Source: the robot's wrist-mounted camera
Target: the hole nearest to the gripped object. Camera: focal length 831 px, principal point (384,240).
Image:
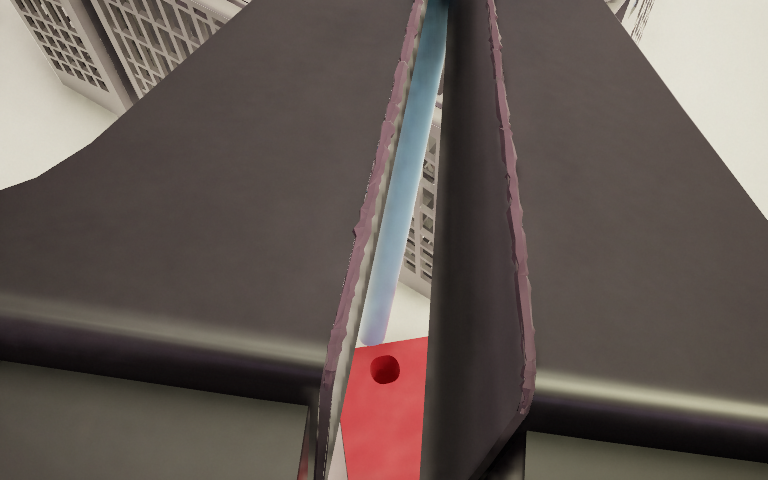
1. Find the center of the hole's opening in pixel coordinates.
(385,369)
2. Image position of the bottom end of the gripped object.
(371,334)
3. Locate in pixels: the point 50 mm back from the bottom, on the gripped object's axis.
(384,265)
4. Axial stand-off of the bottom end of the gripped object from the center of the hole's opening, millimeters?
9.7 mm
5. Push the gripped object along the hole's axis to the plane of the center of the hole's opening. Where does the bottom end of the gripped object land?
(373,346)
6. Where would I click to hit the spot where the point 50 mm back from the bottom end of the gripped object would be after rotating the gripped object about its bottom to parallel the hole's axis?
(358,254)
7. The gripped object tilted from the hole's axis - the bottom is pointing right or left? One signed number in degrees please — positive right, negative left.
-6
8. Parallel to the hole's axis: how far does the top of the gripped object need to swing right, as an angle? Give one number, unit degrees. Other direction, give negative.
-6
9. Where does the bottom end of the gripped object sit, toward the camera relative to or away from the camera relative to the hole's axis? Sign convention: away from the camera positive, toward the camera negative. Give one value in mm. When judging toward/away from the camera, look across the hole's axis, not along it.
7.4
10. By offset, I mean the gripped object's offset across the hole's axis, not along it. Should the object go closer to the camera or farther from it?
Closer
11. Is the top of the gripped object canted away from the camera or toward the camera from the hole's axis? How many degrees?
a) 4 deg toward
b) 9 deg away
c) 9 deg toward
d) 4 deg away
a
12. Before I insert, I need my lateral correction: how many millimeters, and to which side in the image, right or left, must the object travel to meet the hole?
2.3 mm, right
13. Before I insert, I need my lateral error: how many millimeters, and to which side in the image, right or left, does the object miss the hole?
2.3 mm, left
